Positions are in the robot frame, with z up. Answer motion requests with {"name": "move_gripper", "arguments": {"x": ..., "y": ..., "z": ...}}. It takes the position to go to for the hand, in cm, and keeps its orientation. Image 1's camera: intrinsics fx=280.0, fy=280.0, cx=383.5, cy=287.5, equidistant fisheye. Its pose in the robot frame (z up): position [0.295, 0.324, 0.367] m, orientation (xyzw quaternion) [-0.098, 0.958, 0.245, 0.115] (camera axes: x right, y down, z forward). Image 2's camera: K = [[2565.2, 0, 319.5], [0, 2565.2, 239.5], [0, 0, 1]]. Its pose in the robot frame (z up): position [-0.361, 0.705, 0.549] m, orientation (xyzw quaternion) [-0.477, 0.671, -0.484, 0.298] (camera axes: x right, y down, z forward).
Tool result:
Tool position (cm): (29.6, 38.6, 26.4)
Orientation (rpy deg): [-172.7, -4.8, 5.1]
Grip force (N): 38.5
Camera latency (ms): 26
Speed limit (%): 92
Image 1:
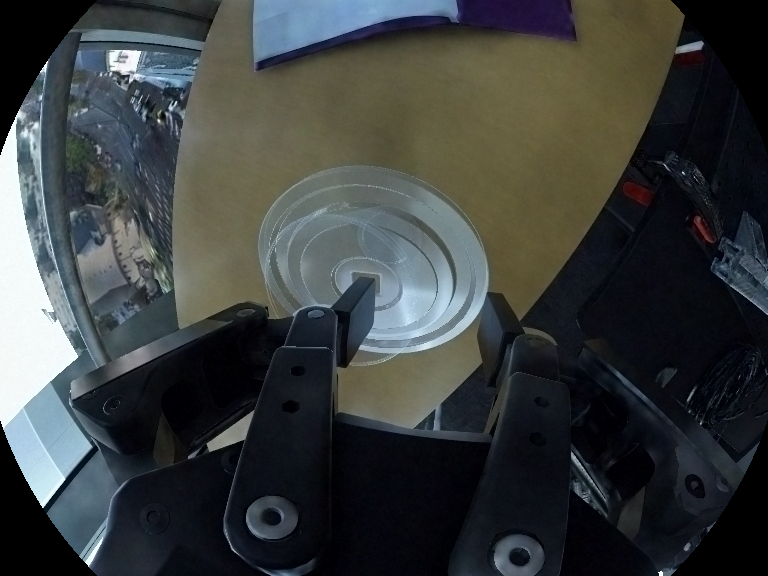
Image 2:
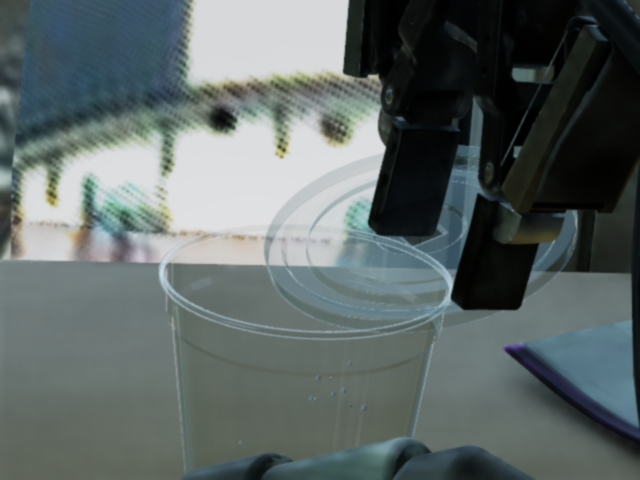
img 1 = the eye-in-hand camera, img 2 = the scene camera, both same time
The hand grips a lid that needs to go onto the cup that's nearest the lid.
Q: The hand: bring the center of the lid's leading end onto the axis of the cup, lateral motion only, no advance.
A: {"name": "move_gripper", "arguments": {"x": 31.9, "y": 41.5, "z": 26.4}}
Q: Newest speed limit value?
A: 92%
